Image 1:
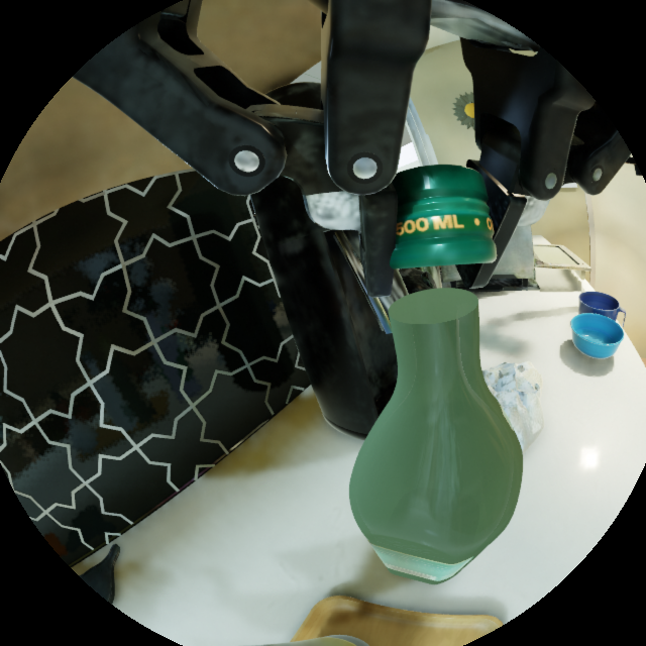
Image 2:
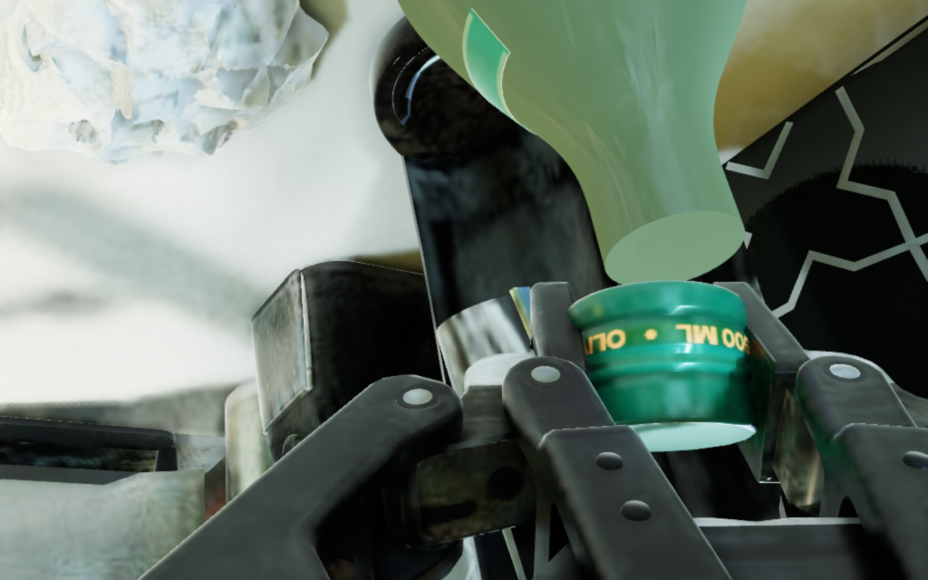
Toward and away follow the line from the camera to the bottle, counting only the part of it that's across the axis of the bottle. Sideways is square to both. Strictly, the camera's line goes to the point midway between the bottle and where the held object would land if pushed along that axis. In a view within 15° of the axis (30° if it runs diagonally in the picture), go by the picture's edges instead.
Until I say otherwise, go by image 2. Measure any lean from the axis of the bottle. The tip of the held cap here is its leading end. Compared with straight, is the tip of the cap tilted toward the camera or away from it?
The tip is tilted 7° toward the camera.
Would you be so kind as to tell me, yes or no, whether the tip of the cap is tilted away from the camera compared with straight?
No
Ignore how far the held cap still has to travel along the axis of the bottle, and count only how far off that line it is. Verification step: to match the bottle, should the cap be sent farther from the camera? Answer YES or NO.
NO
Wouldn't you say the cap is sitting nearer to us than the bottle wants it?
No
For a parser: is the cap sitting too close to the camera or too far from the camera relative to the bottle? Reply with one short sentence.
It is too far from the camera.
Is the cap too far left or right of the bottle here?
left
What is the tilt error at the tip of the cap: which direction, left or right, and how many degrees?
Right, 11°
